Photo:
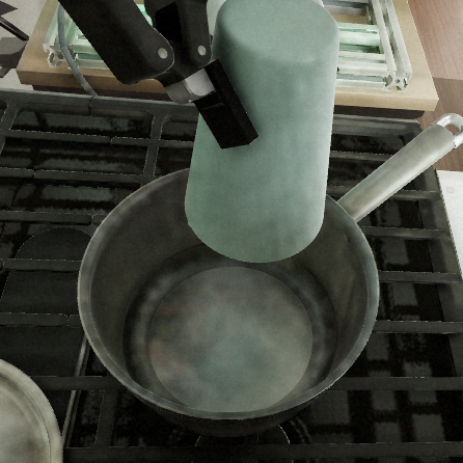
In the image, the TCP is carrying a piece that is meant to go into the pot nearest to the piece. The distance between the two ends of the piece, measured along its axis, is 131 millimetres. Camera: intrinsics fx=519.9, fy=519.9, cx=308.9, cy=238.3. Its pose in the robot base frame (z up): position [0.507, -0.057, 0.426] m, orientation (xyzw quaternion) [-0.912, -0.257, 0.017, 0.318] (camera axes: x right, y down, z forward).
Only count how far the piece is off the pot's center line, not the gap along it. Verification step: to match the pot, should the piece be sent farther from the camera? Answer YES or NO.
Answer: NO

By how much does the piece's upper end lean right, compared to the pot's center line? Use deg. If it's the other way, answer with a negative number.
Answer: +2

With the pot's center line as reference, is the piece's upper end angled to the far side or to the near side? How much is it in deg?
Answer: near side, 1°

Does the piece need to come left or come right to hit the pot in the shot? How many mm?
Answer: Left, 10 mm

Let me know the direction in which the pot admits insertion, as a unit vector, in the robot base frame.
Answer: [0.00, 0.00, -1.00]

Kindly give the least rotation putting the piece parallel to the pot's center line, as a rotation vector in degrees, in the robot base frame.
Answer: [0, -2, 0]

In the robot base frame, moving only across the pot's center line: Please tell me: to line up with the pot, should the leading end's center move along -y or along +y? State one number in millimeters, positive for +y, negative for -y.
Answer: -32

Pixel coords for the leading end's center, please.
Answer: [255, 205]

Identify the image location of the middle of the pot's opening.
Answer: [235, 271]

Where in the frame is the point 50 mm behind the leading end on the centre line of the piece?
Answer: [262, 149]

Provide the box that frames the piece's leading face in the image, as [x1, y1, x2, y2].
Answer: [184, 154, 323, 263]

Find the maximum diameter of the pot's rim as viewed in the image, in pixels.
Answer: 291 px

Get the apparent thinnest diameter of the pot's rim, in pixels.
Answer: 246 px

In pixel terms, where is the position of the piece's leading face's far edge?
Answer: [257, 155]

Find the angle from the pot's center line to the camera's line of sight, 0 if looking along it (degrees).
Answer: 33°

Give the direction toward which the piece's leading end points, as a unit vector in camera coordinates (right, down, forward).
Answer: [-0.17, 0.58, 0.80]

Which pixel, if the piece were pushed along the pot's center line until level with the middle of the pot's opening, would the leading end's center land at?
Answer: [252, 234]

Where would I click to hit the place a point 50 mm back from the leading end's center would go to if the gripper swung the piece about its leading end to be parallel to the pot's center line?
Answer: [259, 148]
